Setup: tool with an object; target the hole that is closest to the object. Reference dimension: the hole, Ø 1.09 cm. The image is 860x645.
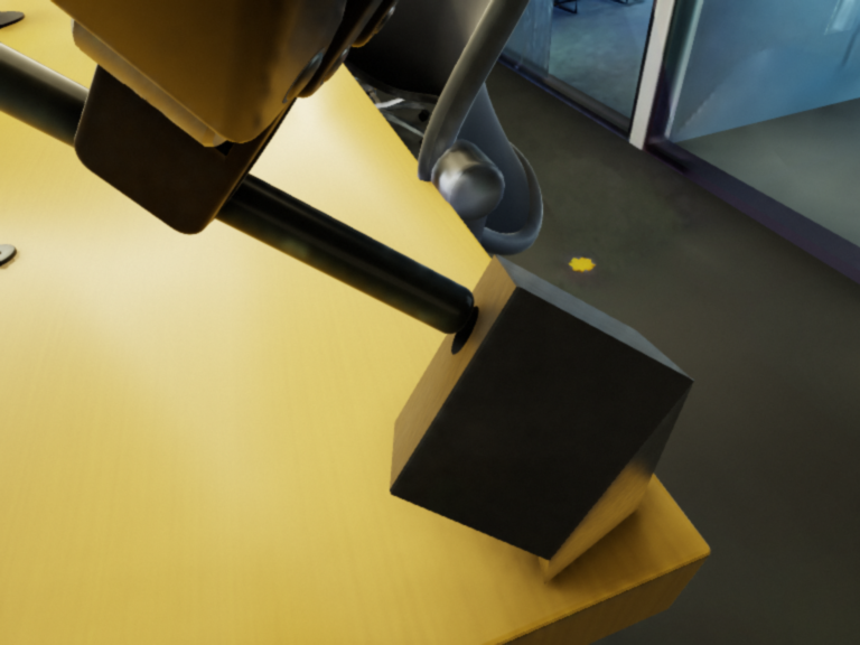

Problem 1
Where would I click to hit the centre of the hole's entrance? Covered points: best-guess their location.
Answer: [464, 330]
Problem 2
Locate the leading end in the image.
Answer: [466, 316]
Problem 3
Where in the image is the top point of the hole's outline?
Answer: [477, 305]
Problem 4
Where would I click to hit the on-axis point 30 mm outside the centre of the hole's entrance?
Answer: [328, 261]
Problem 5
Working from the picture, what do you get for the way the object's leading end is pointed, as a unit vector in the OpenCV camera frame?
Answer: [0.88, 0.44, 0.20]
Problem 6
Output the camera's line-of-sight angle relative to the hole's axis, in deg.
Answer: 75°
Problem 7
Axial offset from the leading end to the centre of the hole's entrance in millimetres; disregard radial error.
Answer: 1.4 mm
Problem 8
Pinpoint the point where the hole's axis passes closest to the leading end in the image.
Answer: [458, 327]
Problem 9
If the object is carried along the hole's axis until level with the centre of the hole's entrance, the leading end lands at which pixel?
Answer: [473, 319]
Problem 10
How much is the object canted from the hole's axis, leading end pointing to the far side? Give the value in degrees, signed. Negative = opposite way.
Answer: 0
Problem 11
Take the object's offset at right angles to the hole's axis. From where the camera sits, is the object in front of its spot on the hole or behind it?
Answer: in front
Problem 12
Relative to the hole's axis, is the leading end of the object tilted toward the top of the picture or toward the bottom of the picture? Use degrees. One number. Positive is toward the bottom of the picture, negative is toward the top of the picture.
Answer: 0
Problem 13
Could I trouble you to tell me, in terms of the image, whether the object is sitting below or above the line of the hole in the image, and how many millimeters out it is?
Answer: Above, 2.6 mm
